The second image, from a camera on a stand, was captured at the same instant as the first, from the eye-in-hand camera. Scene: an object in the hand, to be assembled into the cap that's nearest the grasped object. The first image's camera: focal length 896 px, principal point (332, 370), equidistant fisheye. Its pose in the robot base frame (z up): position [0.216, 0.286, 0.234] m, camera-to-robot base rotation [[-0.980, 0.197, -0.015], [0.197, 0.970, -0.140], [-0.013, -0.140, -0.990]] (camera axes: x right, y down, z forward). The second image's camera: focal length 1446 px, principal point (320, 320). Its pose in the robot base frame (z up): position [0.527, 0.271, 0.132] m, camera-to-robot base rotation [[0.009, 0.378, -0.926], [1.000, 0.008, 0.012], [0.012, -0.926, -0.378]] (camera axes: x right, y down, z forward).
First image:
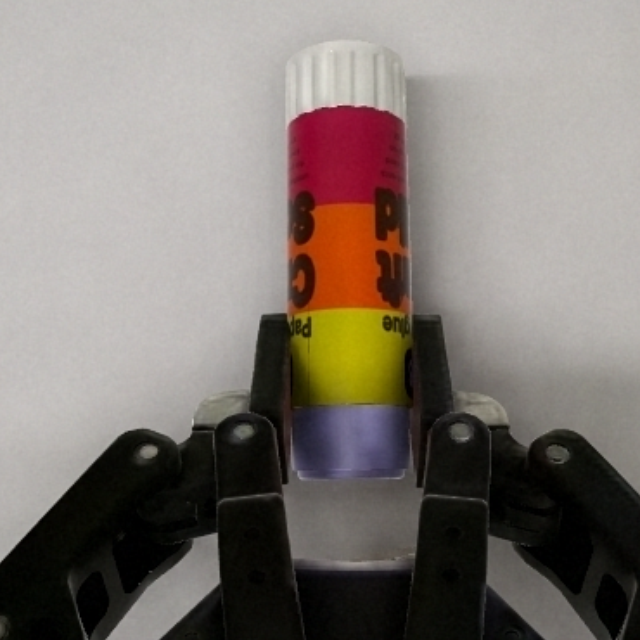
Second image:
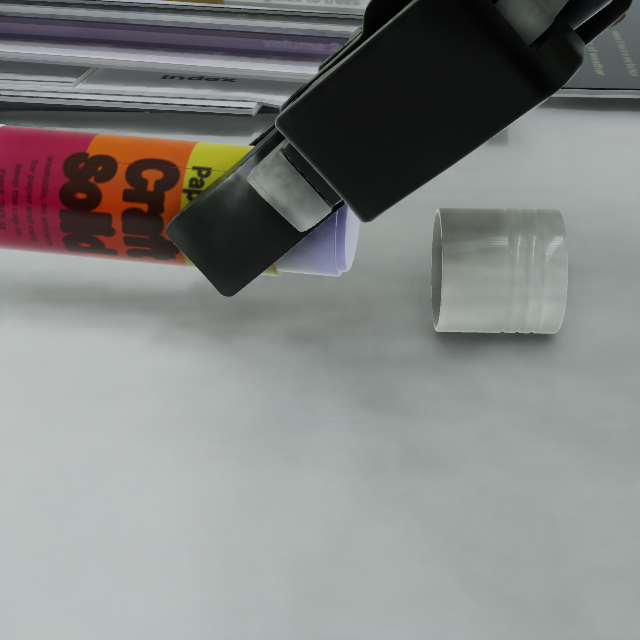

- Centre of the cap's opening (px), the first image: (383, 556)
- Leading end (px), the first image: (351, 478)
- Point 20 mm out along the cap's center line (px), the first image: (366, 476)
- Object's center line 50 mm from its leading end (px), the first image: (348, 264)
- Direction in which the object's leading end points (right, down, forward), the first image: [0.01, 0.99, -0.12]
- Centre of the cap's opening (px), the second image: (436, 269)
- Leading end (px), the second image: (353, 219)
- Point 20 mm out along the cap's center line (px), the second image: (351, 269)
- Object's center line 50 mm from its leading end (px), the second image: (141, 199)
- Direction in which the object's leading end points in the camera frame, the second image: [0.98, 0.10, -0.15]
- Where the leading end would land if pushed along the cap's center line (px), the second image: (440, 219)
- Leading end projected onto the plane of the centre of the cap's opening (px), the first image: (368, 563)
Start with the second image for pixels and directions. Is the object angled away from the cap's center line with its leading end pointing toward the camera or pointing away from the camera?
Toward
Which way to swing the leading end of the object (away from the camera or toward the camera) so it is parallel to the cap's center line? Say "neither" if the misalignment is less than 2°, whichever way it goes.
Away
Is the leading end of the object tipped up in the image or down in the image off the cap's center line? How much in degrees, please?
Down, 5°
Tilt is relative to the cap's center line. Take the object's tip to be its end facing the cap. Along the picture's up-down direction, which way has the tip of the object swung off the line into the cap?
Downward
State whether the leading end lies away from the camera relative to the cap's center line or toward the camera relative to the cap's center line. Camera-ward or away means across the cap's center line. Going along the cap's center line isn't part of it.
Toward
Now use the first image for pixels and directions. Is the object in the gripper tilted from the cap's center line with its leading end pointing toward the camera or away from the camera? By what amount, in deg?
Away, 1°
